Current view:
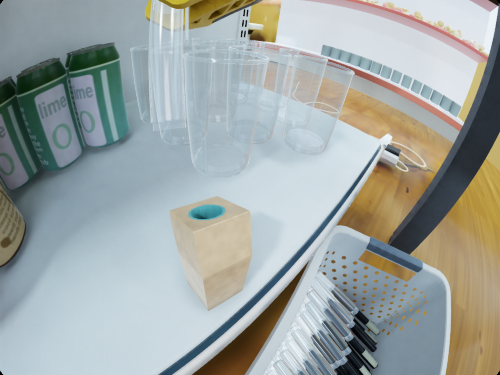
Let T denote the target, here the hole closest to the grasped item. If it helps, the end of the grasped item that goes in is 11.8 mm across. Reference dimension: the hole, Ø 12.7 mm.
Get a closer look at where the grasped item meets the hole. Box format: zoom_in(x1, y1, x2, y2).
zoom_in(40, 0, 350, 310)
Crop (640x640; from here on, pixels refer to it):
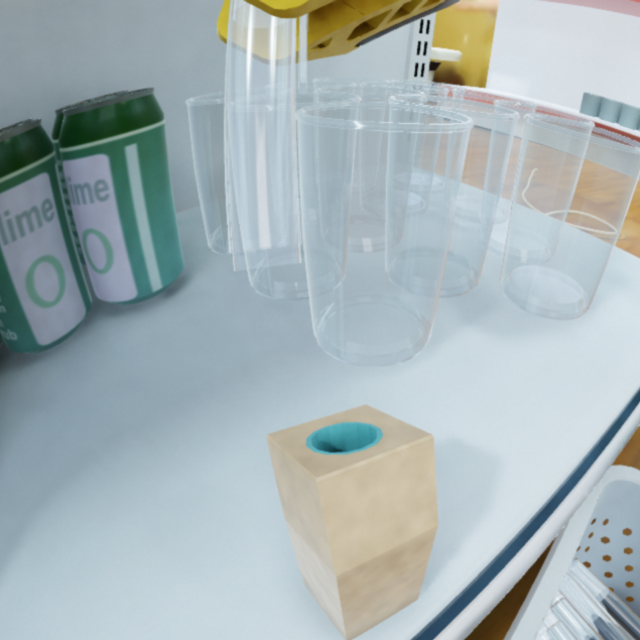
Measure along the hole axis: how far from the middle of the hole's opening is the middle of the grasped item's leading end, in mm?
31.9 mm
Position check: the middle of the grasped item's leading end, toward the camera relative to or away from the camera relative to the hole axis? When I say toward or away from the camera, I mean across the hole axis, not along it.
Toward
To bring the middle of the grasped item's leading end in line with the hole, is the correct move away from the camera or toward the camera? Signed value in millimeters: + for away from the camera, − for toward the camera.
2.6
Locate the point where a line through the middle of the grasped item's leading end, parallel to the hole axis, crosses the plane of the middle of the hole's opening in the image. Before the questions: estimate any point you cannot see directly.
(292, 450)
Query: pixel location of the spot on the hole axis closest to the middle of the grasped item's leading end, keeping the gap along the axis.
(325, 260)
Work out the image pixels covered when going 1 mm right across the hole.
5.4
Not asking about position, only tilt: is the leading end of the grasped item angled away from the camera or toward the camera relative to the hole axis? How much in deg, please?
0.2 degrees toward
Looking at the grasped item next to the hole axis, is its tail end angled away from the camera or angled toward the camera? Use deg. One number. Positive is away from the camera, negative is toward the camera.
0.2
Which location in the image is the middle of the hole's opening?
(344, 437)
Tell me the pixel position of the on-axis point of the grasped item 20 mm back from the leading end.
(260, 145)
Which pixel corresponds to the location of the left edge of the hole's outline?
(310, 442)
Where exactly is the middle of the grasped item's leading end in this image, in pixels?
(267, 266)
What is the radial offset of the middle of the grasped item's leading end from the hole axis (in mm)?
10.0
